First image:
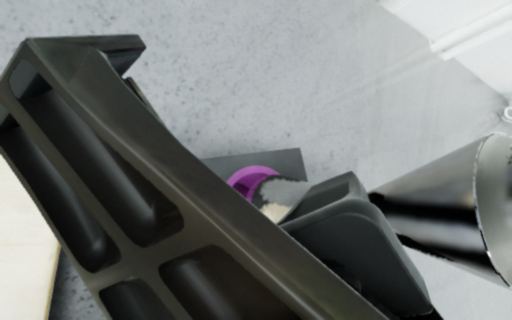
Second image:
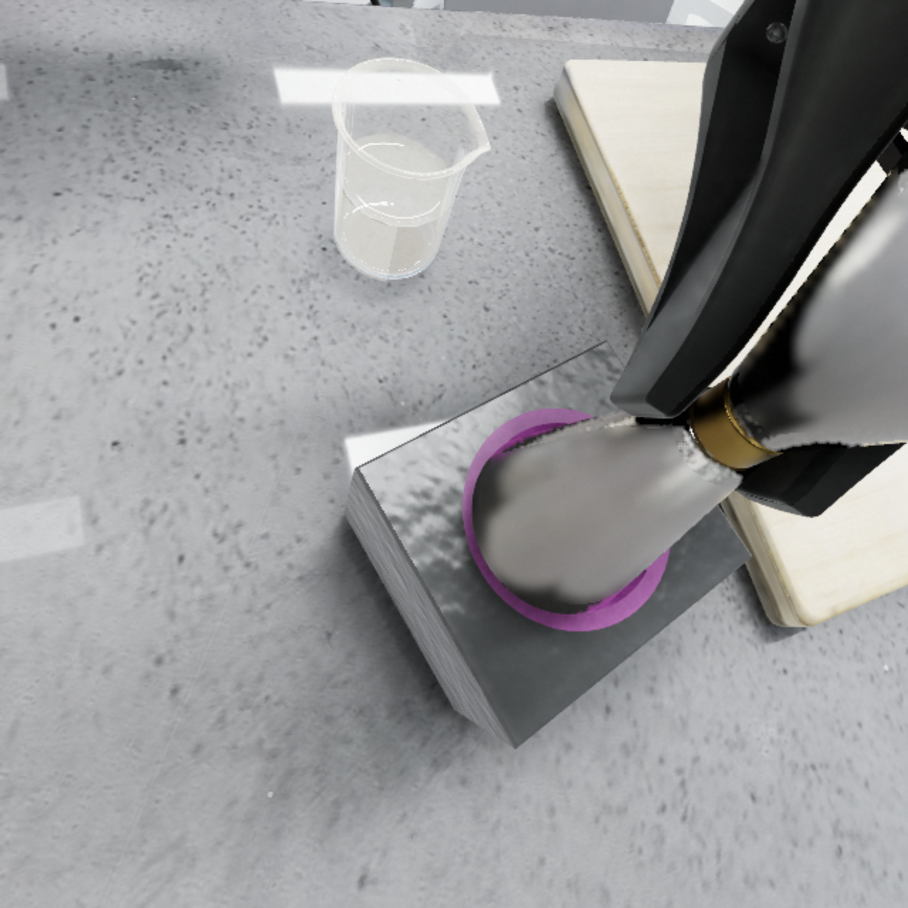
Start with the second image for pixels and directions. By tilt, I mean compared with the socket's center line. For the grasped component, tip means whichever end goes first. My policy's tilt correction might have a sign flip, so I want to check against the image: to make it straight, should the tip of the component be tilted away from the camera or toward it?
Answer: The tip should be tilted away from the camera.

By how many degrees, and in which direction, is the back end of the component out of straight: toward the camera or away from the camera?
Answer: 5°, away from the camera

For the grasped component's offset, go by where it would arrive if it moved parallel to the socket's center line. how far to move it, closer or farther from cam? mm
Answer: farther, 7 mm

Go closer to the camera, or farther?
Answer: Farther.

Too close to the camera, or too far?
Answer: Too close.

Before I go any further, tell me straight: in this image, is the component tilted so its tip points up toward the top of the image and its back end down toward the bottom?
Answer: No
